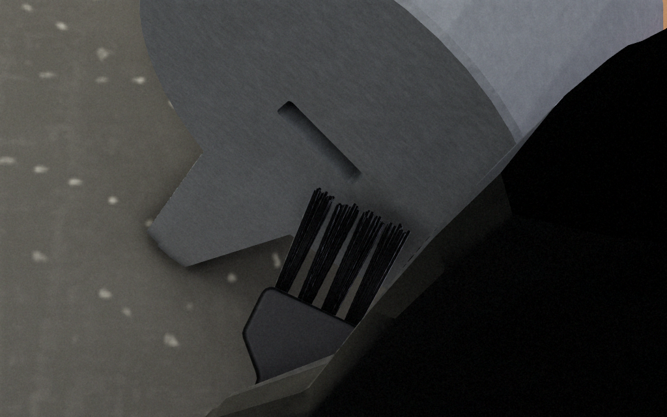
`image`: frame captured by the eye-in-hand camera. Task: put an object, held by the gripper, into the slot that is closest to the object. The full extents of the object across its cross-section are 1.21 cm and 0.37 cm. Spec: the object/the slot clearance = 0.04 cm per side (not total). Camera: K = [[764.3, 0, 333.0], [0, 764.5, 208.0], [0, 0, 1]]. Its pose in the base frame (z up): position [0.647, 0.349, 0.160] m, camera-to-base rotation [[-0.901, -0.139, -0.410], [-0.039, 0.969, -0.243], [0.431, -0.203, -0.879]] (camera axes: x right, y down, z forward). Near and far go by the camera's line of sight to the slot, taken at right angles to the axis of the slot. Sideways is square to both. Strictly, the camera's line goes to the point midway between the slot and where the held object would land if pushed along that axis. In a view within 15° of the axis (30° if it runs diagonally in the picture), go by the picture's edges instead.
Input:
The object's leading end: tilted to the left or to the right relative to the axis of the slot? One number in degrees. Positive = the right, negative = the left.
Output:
-13
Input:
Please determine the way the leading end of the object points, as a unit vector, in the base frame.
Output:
[-0.36, -0.92, 0.14]
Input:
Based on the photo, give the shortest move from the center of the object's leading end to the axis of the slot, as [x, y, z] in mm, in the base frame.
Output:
[6.4, -4.7, -4.4]
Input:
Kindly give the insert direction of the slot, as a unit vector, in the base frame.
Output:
[-0.60, -0.80, 0.00]
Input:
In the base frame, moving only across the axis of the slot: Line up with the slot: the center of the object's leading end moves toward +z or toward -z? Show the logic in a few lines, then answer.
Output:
Move to the right ≈ -8.6 mm, along [-0.79, 0.59, 0.18]
Move away from the viewer ≈ 2.9 mm, along [-0.15, 0.11, -0.98]
z: -8.6 × 0.18 + 2.9 × -0.98 = -4.4 mm
Answer: -z
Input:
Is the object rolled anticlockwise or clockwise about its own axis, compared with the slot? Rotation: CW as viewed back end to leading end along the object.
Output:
Anticlockwise
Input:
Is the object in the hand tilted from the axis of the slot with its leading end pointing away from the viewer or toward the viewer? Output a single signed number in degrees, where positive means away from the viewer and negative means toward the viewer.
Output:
-11
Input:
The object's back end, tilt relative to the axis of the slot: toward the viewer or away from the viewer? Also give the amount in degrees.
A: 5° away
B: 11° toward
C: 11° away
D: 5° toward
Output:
C
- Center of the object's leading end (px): [363, 207]
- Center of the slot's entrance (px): [320, 143]
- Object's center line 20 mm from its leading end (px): [287, 368]
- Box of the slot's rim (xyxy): [275, 99, 366, 185]
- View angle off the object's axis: 74°
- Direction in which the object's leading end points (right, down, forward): [0.42, -0.87, 0.25]
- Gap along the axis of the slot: 4.3 mm
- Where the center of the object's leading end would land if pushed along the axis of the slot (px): [384, 181]
